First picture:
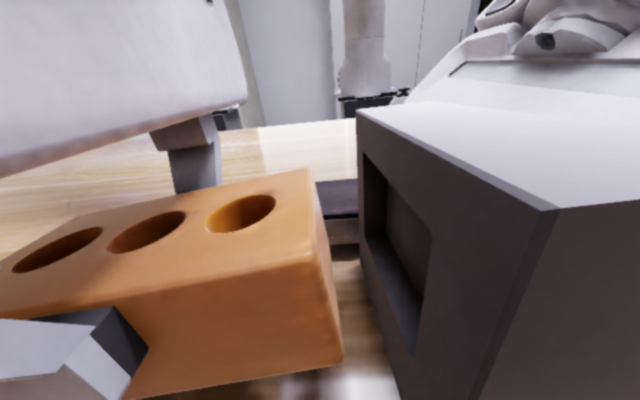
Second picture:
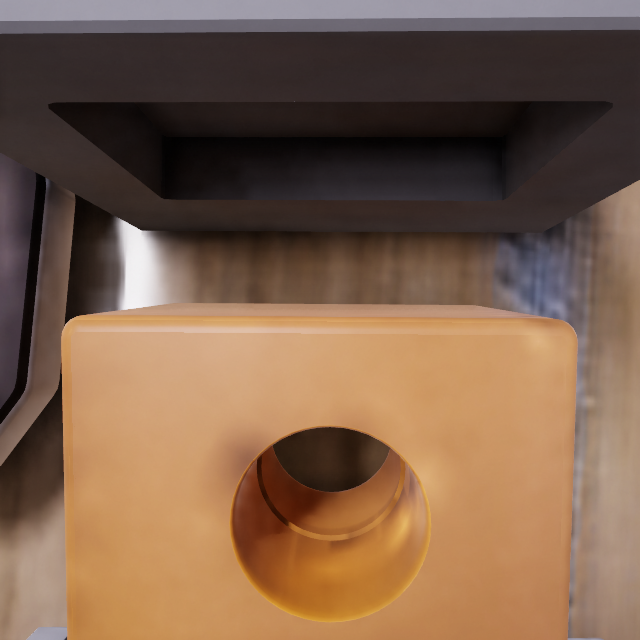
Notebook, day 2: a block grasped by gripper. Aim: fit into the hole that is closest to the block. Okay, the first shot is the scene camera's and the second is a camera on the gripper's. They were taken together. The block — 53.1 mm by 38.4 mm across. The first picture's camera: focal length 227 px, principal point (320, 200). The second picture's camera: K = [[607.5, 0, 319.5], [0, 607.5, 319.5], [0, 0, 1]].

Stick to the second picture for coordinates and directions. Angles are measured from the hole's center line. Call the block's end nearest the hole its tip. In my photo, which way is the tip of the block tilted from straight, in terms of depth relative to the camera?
Toward the camera

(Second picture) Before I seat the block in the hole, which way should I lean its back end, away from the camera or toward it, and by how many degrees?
Toward the camera, by 6 degrees.

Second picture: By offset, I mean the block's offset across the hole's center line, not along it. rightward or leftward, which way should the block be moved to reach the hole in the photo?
rightward

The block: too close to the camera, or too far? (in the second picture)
Too far
